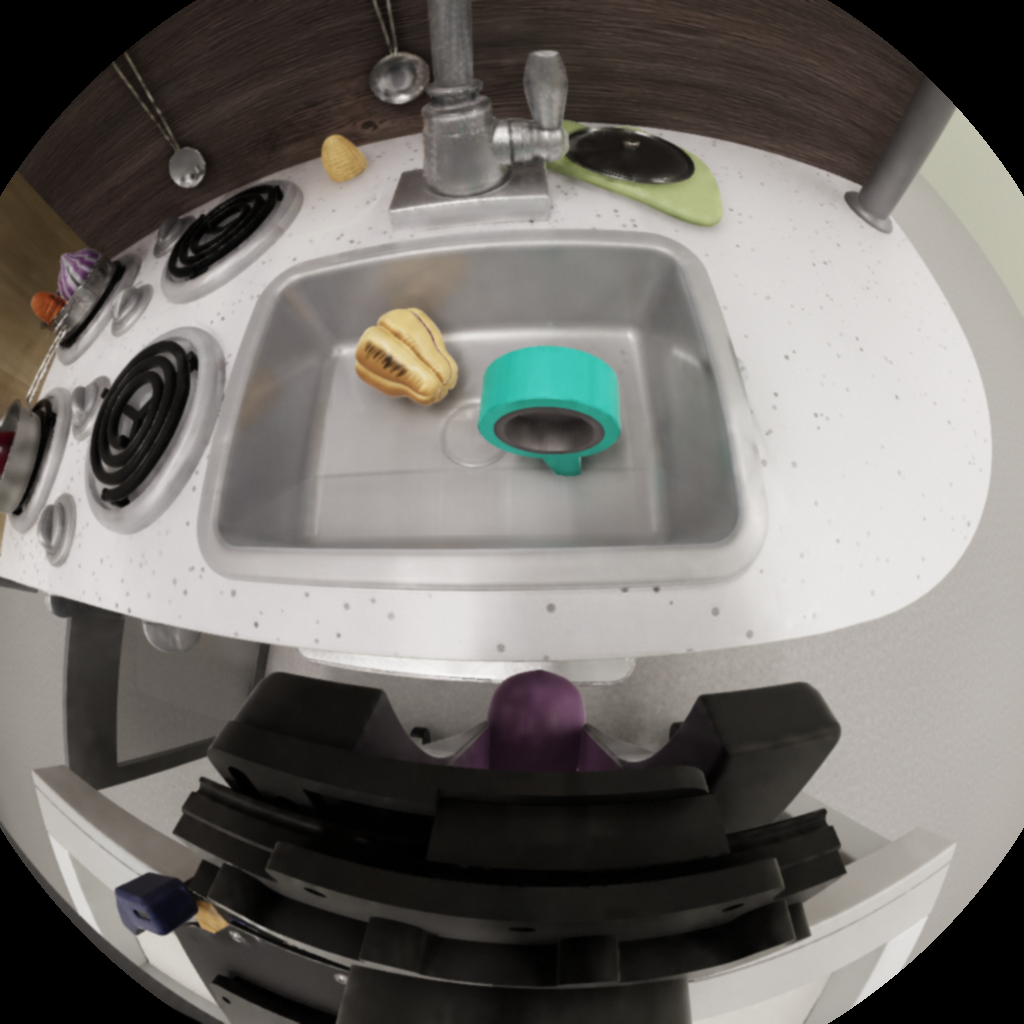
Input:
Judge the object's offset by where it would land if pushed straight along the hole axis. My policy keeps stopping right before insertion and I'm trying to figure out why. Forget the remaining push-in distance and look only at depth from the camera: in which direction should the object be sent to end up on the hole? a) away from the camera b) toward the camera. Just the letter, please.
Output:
a

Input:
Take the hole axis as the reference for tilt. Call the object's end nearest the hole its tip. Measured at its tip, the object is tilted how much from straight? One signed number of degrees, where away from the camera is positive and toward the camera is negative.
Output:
+2°

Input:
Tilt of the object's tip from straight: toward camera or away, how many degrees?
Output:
Away, 2°

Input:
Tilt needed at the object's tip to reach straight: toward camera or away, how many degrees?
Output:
Toward, 2°

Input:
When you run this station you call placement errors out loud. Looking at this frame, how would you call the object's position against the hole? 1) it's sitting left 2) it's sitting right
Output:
2
